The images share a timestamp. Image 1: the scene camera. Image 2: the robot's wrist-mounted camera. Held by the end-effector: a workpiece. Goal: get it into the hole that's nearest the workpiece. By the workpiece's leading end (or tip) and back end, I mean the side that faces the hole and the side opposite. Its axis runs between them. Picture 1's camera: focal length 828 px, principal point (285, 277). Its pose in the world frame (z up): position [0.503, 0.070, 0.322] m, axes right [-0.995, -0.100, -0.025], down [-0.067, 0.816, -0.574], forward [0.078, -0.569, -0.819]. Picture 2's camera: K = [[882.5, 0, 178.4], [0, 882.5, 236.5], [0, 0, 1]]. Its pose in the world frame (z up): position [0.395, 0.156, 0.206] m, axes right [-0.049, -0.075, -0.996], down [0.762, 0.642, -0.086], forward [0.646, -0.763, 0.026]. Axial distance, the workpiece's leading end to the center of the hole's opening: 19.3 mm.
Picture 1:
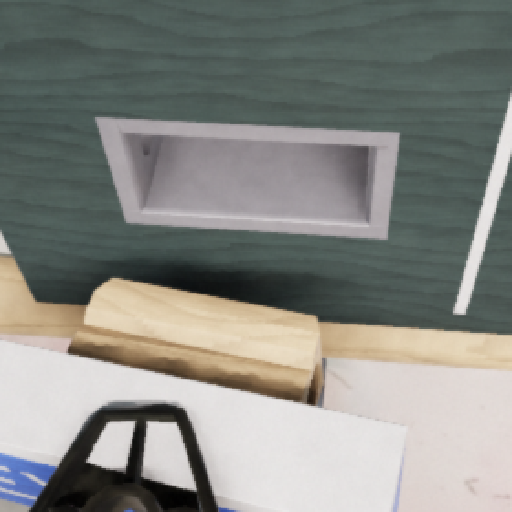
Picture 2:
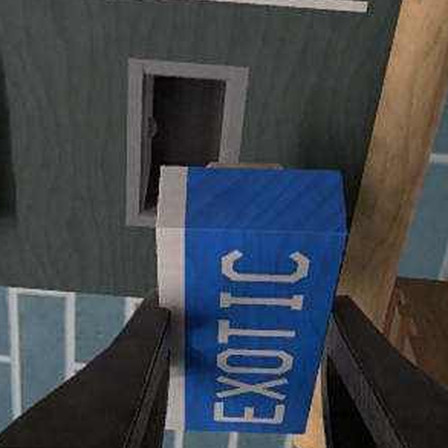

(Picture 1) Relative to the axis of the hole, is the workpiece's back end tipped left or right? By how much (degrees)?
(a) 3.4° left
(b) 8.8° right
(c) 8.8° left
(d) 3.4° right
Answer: c
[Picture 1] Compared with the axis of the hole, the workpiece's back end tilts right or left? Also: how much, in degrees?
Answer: 8.8° left
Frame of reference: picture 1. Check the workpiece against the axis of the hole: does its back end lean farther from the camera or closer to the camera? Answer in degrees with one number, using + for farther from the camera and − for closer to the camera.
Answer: 3.4
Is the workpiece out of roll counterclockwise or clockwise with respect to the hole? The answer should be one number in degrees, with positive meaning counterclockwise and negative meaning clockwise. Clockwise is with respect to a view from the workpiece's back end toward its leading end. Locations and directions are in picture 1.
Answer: 2.5
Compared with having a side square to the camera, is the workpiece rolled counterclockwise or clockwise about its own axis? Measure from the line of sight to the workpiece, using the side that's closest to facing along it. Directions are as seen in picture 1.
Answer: counterclockwise
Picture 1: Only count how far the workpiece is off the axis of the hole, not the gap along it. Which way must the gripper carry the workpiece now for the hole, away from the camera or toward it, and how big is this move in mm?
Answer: Toward the camera, 16 mm.
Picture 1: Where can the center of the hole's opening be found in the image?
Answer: (250, 181)
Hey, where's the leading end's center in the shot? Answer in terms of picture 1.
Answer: (218, 318)
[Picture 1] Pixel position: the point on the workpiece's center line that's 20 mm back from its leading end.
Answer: (182, 419)
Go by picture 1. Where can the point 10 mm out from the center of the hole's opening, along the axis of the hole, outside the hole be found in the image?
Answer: (243, 226)
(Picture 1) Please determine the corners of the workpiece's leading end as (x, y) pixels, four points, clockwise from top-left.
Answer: (108, 274), (320, 314), (324, 360), (130, 321)
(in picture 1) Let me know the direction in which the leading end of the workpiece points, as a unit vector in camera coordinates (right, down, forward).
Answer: [0.26, -0.82, 0.52]
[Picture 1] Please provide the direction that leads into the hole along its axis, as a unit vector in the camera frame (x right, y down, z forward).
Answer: [0.10, -0.82, 0.56]
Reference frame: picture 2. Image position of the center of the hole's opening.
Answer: (182, 151)
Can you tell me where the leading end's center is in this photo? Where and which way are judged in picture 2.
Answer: (241, 218)
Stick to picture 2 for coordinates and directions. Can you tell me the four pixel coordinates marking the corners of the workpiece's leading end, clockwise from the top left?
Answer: (208, 159), (282, 161), (269, 270), (205, 268)
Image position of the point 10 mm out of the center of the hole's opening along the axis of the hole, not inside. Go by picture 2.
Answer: (180, 175)
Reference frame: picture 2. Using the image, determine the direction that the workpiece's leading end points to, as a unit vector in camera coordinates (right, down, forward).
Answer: [0.04, -0.76, 0.65]
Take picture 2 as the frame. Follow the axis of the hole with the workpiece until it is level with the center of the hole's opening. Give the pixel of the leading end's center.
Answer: (242, 170)
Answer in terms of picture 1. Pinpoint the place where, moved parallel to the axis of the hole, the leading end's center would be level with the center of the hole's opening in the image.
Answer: (233, 232)
